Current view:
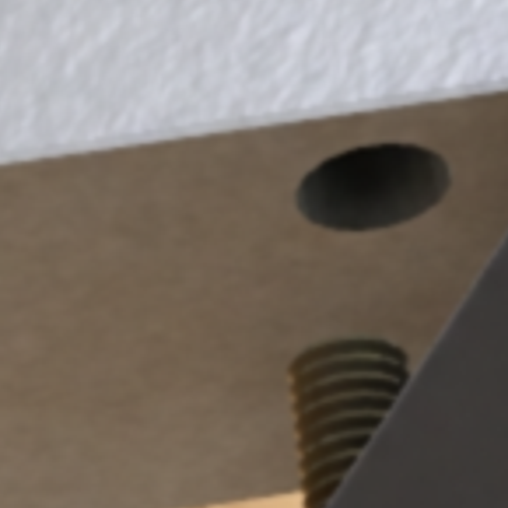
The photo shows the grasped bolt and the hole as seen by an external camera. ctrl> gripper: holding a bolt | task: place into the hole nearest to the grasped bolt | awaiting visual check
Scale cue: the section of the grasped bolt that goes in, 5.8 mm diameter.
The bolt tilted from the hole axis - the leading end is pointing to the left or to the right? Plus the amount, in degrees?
Right, 3 deg

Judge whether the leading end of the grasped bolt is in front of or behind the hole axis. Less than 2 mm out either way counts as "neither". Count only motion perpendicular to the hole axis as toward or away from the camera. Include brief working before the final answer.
Leading end at (347, 358), hole at (373, 188)
Gap along the axis ≈ 11.6 mm
Pushed straight in, it lands at (308, 155)
Its miss has a component of 43.8 px toward the viewer
Scale that way ≈ 10.77 px/mm
Offset = 43.8 / 10.77 = 4.1 mm
So: In front

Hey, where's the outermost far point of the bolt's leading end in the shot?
(352, 385)

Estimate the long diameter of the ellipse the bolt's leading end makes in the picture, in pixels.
122 px

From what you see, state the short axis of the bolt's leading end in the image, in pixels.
54 px

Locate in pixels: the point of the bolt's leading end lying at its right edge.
(408, 349)

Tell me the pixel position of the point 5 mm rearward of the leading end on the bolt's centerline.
(358, 452)

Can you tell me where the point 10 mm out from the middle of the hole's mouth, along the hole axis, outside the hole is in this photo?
(407, 358)

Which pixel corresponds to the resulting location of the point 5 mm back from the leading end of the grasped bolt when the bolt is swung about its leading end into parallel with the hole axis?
(364, 448)

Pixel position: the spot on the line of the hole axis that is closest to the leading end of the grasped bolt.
(413, 387)
